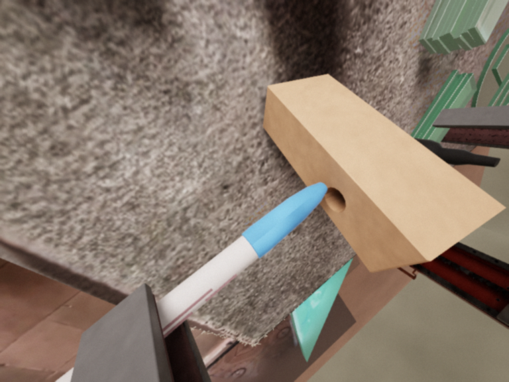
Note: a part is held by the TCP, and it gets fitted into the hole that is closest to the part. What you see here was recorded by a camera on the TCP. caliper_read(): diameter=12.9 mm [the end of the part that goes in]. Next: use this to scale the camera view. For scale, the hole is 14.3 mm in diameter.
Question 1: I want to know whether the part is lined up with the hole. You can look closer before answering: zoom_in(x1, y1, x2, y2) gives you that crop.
zoom_in(230, 130, 370, 270)
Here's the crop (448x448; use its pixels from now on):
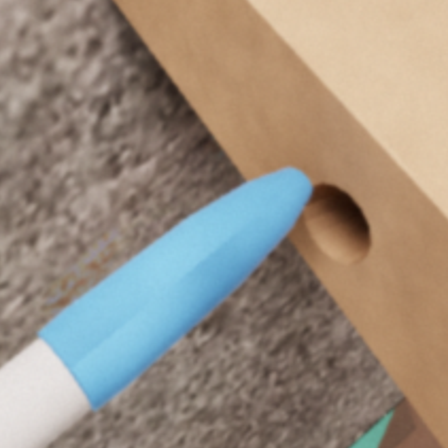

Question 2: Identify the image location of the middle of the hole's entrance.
(334, 224)

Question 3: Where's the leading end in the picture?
(301, 178)

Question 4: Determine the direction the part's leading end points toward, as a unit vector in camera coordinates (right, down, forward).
[0.78, -0.55, 0.31]

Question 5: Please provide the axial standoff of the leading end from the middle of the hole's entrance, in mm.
4.6 mm

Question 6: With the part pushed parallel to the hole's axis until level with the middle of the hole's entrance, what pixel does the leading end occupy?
(323, 169)

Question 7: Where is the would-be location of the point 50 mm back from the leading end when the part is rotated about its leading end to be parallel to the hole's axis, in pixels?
(11, 298)

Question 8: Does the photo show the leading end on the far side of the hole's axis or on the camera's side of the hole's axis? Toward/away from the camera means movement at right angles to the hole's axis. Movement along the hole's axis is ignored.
Camera's side

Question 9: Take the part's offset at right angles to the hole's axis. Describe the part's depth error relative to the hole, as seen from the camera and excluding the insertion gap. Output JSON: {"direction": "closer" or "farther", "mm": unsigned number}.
{"direction": "closer", "mm": 3.8}

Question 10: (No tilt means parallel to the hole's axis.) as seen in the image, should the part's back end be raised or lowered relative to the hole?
it should be raised.
